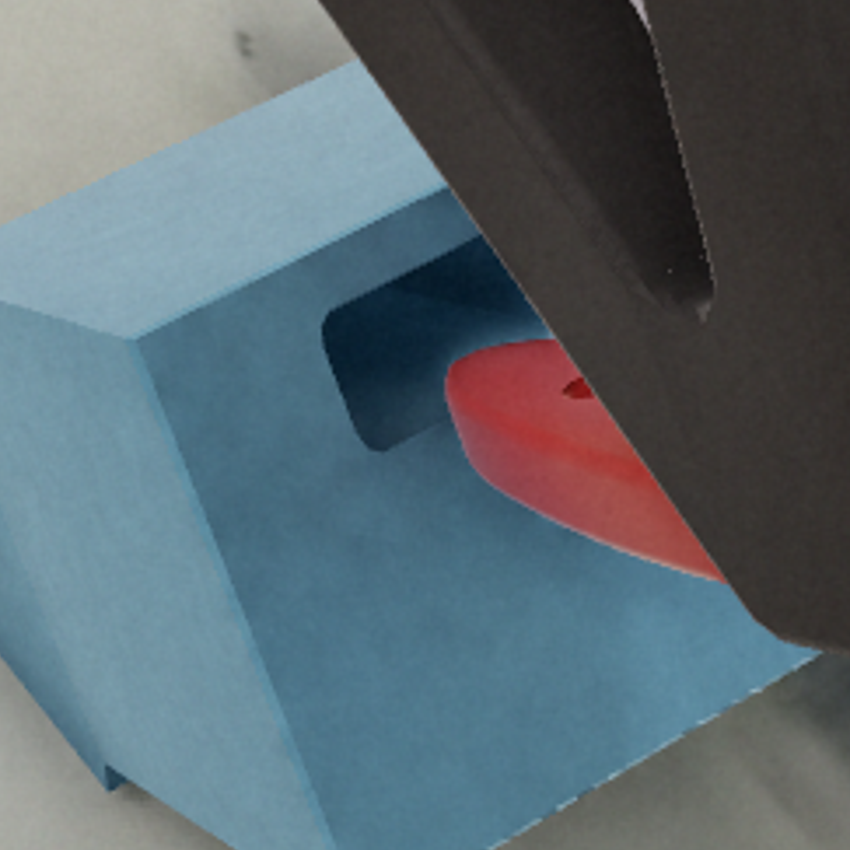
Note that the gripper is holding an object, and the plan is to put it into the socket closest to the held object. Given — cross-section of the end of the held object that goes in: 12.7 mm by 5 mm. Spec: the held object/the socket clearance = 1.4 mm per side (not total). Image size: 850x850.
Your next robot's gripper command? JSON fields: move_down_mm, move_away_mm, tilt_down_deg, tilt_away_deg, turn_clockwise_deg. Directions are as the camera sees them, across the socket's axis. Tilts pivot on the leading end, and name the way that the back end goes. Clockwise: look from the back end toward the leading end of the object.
{"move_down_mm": -3.5, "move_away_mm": -0.3, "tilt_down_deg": 2, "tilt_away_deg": 0, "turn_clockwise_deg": -2}

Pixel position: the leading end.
(477, 398)

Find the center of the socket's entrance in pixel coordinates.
(469, 324)

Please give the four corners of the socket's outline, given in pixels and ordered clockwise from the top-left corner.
(312, 319), (568, 191), (618, 328), (366, 461)

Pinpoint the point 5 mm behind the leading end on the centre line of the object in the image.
(525, 408)

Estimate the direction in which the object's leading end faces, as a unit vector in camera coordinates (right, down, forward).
[-0.45, 0.02, 0.89]

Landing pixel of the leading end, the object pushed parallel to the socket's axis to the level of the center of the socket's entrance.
(456, 393)

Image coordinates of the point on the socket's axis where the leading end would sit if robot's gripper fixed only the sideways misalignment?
(489, 329)

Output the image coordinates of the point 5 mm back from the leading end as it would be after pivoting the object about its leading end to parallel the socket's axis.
(523, 411)
